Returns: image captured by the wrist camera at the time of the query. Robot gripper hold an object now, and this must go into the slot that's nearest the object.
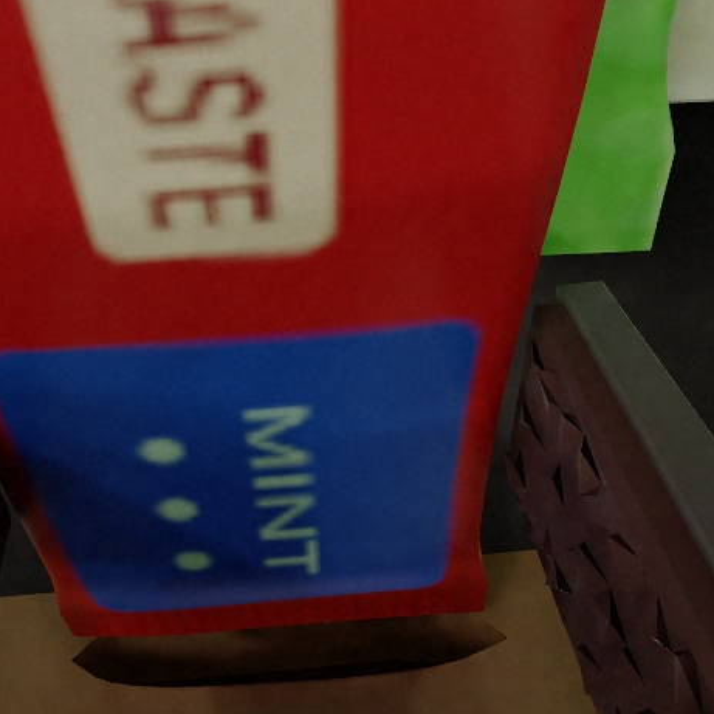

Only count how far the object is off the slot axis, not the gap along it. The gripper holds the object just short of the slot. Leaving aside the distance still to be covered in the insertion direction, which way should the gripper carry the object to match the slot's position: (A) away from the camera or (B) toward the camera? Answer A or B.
B
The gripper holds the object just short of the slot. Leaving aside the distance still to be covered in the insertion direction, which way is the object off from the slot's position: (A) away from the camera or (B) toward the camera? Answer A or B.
A
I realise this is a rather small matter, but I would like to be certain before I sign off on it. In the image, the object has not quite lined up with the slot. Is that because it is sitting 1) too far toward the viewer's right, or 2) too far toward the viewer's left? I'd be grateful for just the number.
2
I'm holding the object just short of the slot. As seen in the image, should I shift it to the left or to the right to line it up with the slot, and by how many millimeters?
To the right, 0.6 mm
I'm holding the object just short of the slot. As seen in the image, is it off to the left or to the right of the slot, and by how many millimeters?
To the left, 0.6 mm
